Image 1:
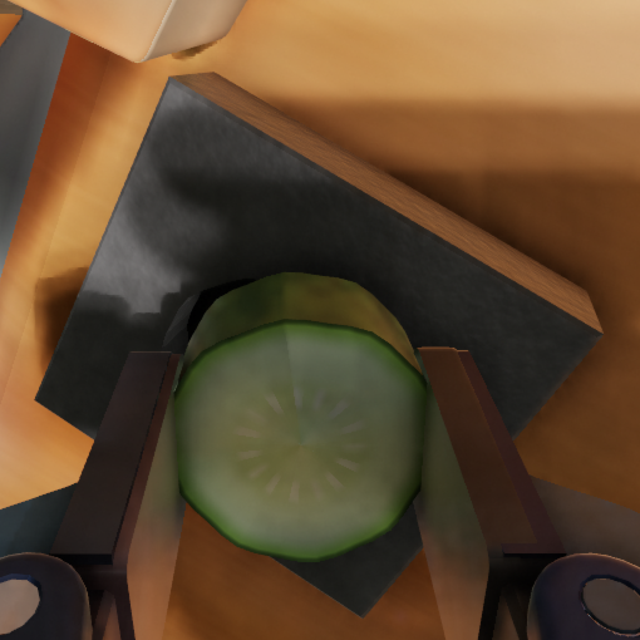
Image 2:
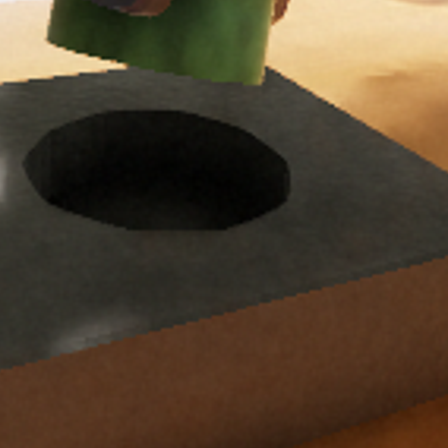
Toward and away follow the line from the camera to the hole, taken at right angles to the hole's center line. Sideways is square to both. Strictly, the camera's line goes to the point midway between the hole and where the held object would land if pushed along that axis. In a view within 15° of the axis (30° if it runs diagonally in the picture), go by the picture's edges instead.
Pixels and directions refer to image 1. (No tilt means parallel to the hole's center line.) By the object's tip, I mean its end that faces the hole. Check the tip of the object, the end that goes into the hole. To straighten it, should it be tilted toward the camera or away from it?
Toward the camera
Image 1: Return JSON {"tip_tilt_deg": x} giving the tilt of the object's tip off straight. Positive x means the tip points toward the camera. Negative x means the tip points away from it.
{"tip_tilt_deg": -9}
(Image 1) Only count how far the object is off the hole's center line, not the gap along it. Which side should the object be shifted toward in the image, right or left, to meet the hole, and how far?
Left, 5 mm
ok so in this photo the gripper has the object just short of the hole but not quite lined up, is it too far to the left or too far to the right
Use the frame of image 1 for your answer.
too far to the right
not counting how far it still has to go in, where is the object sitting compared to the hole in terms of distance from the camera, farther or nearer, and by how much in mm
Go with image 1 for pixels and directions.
nearer, 12 mm
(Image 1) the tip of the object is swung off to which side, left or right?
left
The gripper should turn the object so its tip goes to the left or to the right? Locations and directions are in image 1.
So the tip goes to the right.
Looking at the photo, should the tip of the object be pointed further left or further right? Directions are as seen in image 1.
It should be pointed further right.
